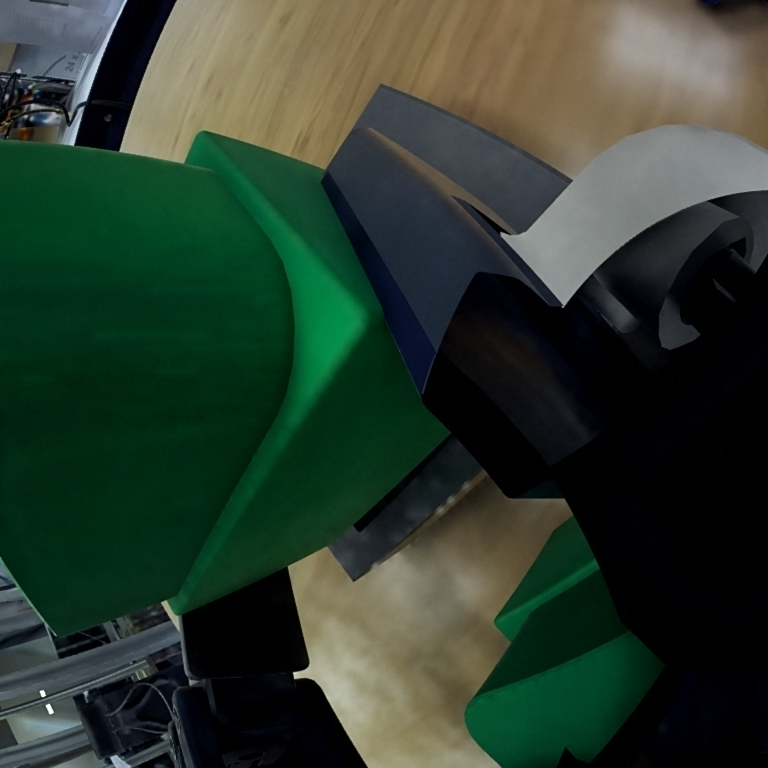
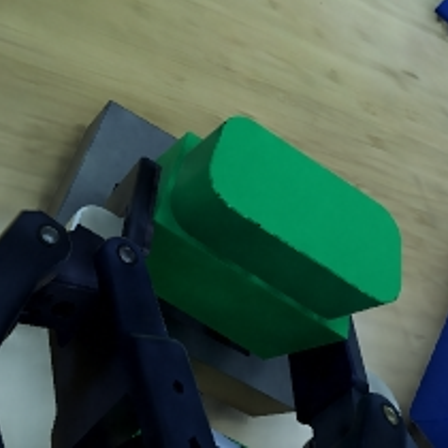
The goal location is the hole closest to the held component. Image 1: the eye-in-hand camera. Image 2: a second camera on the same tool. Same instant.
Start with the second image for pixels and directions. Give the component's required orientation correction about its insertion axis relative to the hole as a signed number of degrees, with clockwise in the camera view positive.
-3°

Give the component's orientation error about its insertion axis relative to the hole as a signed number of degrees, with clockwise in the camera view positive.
3°

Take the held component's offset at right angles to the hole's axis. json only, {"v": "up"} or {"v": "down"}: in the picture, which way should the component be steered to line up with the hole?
{"v": "up"}

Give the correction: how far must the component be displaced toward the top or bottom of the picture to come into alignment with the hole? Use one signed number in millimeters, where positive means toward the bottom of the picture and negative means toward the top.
-2.2 mm

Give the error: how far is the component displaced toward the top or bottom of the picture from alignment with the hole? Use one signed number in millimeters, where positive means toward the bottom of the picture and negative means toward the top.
+2.2 mm
